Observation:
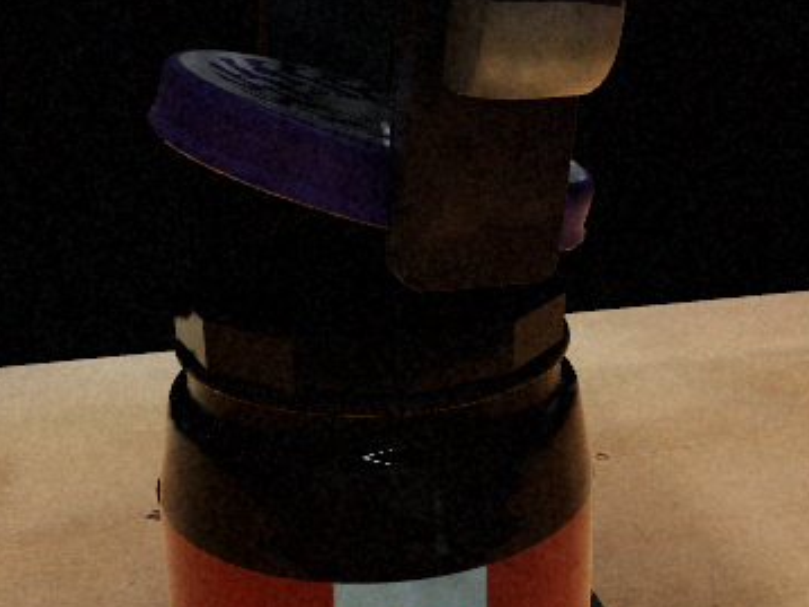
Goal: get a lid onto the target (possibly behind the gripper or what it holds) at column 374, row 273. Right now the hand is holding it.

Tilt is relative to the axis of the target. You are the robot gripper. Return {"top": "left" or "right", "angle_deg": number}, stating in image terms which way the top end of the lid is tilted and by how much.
{"top": "right", "angle_deg": 16}
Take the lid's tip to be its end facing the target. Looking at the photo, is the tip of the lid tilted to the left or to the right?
To the left.
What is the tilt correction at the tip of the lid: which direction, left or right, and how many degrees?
Right, 16°
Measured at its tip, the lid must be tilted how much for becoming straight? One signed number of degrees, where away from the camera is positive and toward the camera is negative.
+2°
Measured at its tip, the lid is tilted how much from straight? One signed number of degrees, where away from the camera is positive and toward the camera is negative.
-2°
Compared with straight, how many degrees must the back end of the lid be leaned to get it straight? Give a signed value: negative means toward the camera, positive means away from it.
-2°
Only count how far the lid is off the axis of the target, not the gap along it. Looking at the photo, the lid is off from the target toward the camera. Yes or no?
No
